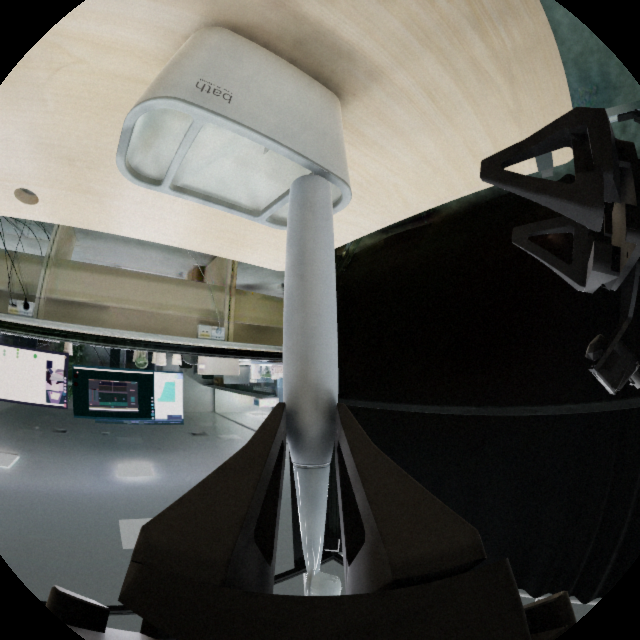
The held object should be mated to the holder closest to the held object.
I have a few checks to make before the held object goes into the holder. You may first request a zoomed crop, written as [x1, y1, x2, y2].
[190, 60, 510, 380]
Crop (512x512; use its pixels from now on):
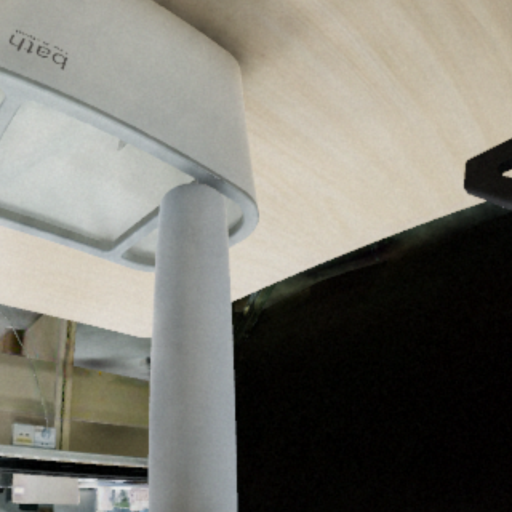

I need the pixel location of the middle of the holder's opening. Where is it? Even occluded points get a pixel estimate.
(185, 238)

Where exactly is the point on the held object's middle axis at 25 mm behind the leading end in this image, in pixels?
(192, 255)

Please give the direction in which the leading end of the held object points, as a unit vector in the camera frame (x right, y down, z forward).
[-0.01, -0.95, 0.31]

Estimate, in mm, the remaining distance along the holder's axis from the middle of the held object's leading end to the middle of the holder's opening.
5.0 mm

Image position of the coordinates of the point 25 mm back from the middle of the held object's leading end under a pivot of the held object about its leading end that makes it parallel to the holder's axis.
(192, 260)

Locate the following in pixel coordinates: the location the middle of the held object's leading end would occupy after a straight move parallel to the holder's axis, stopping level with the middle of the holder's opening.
(193, 194)

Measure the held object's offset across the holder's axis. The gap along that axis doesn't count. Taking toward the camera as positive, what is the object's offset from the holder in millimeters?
31.2 mm

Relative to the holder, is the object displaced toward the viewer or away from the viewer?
Toward the viewer

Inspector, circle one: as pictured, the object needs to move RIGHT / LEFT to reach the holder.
Left

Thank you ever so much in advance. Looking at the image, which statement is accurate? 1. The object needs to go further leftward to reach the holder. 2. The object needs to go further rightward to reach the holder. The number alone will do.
1

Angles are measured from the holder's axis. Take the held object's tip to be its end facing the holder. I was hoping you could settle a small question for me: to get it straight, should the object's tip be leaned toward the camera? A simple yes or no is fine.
Yes

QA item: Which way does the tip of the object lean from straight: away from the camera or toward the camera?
The tip leans 7° away from the camera.
